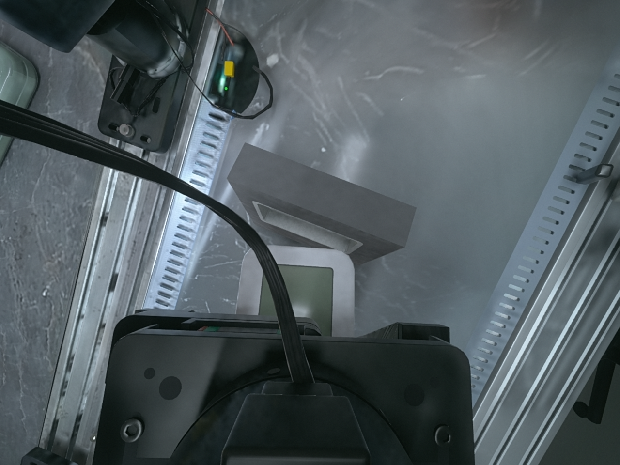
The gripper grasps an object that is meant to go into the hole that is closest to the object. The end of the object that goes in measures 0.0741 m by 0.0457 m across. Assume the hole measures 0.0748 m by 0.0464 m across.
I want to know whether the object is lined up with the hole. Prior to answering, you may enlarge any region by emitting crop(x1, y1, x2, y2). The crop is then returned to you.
crop(220, 190, 420, 390)
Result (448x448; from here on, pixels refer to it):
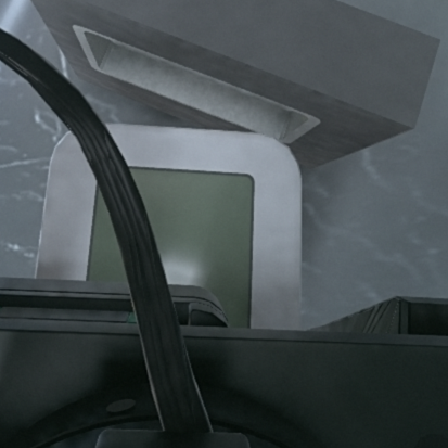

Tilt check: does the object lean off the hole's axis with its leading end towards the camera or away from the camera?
Away

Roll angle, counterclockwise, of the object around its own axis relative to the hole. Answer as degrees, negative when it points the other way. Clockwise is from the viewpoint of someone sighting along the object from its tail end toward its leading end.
0

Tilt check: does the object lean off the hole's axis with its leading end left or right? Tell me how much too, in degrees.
17° left
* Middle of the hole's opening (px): (192, 91)
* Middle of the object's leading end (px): (178, 141)
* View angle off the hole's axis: 76°
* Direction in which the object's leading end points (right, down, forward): [0.05, -0.96, 0.29]
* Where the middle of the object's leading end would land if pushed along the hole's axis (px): (197, 93)
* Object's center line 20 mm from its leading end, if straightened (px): (155, 197)
